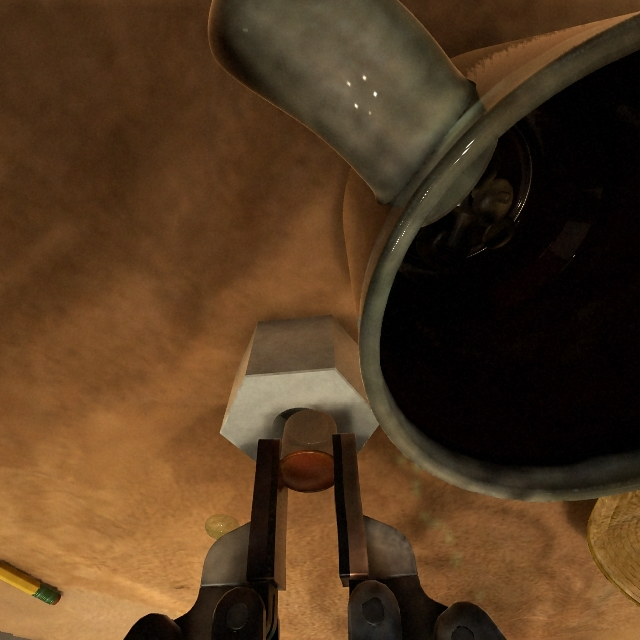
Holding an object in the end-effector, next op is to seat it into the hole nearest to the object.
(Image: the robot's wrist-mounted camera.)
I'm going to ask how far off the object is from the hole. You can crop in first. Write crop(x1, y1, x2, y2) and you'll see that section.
crop(240, 380, 380, 520)
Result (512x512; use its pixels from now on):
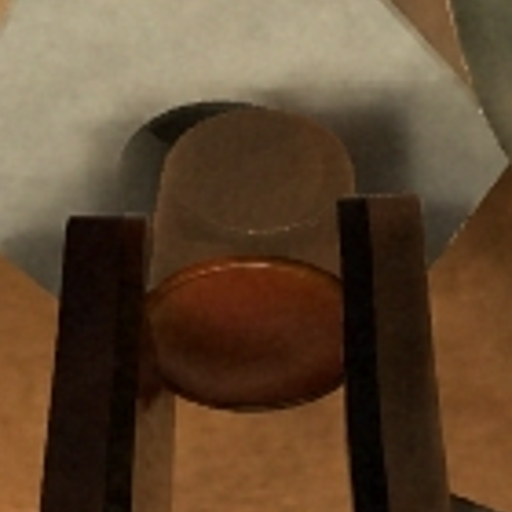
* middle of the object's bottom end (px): [258, 171]
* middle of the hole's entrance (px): [220, 175]
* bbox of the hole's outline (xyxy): [117, 100, 322, 243]
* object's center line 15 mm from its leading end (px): [253, 305]
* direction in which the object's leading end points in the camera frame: [0.00, -0.54, 0.84]
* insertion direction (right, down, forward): [-0.01, -0.53, 0.85]
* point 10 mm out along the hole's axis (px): [216, 258]
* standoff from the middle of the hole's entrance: 2 mm
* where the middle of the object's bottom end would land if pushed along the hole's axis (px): [258, 158]
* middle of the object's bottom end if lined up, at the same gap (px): [219, 188]

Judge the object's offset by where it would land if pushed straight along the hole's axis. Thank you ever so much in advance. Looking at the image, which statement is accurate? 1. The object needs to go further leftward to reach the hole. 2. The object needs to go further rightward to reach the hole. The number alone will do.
1

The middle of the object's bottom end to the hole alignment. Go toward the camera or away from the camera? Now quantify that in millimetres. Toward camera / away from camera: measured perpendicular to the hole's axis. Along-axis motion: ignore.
away, 2 mm

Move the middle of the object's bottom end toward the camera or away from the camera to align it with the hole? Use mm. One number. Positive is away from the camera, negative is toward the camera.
2
